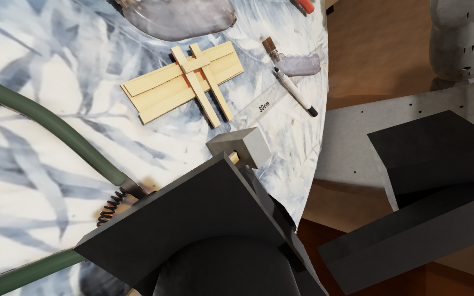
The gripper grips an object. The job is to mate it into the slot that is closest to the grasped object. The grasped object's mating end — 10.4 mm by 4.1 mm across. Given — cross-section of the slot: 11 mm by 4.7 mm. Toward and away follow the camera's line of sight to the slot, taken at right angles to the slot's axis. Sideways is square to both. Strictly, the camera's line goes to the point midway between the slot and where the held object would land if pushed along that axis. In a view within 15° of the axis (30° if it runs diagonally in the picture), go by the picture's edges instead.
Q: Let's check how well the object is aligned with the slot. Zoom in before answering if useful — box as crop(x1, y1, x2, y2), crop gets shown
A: crop(210, 100, 310, 200)
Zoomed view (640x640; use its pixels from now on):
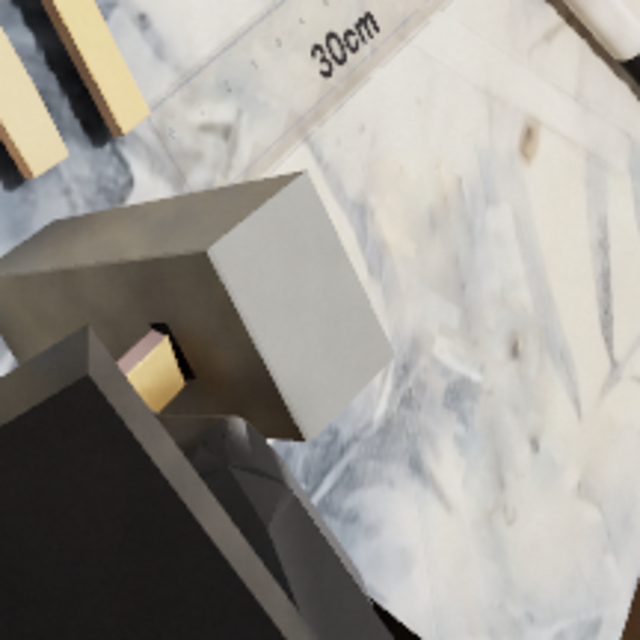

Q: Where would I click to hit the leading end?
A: (171, 356)

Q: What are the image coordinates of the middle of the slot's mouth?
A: (173, 352)

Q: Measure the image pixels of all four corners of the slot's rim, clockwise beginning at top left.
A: (148, 323), (166, 322), (198, 380), (180, 380)

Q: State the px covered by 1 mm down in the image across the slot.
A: 6.3

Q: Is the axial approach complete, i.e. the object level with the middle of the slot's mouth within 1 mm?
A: yes

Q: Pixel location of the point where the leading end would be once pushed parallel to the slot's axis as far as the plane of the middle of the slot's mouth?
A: (175, 353)

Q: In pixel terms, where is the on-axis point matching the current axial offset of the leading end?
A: (170, 354)

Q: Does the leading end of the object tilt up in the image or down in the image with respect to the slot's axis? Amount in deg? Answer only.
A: up, 4°

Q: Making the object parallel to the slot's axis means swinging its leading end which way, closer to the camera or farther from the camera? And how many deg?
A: farther, 8°

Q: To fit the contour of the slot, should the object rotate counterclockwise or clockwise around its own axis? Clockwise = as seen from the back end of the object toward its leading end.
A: counterclockwise

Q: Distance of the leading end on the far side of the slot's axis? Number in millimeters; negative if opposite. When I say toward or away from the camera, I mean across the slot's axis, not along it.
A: 0

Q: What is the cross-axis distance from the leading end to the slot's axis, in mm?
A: 0 mm
